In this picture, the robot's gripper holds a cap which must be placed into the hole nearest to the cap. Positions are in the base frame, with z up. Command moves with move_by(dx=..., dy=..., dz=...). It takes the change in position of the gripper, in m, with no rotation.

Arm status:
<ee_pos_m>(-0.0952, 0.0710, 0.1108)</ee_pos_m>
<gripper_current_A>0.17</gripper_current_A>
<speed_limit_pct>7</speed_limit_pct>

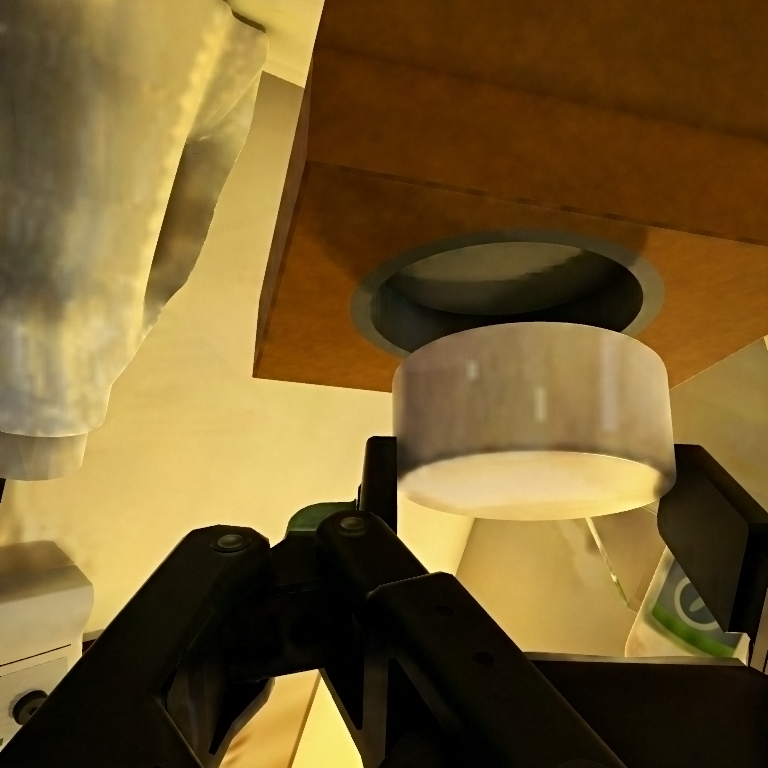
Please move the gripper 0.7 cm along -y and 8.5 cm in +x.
move_by(dx=0.0850, dy=-0.0070, dz=0.0000)
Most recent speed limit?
7%
